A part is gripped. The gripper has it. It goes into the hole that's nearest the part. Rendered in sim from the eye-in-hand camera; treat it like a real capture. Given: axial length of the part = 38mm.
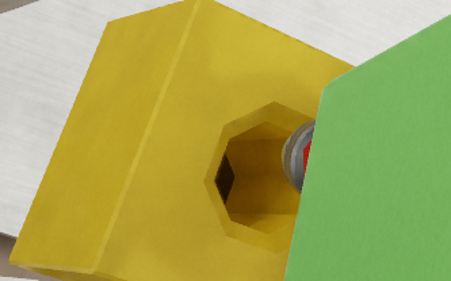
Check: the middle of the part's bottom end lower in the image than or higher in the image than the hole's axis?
higher
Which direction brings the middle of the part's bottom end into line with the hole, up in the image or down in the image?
down
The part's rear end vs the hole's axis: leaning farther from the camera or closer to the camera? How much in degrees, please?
closer, 3°
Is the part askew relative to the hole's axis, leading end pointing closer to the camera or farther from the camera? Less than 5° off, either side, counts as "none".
none
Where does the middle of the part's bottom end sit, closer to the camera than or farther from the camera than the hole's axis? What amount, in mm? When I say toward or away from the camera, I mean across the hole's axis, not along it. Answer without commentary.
farther, 2.0 mm
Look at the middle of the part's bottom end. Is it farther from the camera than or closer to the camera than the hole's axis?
farther
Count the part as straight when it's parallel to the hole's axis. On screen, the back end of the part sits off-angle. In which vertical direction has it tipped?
Down
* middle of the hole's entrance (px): [275, 177]
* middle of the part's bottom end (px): [300, 153]
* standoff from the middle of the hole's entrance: 0.8 mm
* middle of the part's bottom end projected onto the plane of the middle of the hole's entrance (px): [296, 153]
